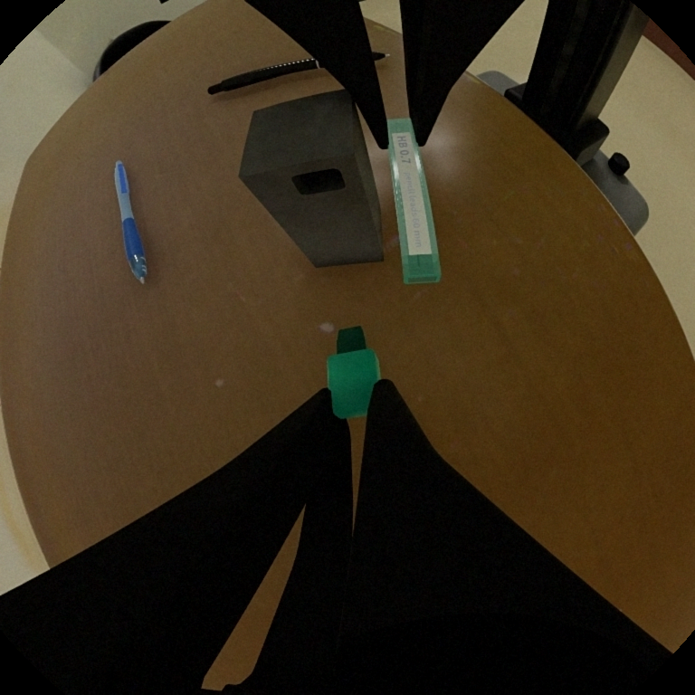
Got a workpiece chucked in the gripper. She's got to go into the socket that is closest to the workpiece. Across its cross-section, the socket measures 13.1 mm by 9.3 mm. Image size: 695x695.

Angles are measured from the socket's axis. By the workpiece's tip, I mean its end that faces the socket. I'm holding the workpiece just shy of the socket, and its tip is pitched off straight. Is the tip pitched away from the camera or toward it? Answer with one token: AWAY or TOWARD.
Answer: AWAY
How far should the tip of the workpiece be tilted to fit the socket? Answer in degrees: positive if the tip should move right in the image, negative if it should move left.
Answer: +2.1°
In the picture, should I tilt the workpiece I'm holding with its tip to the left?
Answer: No
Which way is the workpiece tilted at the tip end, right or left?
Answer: Left
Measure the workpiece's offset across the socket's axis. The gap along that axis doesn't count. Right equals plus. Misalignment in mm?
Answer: 7.8 mm
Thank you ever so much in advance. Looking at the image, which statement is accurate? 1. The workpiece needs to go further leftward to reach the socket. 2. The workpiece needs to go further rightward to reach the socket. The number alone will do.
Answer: 1
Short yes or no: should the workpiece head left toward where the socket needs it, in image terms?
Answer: Yes
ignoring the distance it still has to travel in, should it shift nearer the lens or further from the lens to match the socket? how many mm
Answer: nearer the lens, 1.8 mm
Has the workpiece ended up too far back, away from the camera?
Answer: Yes
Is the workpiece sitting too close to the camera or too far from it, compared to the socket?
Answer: Too far
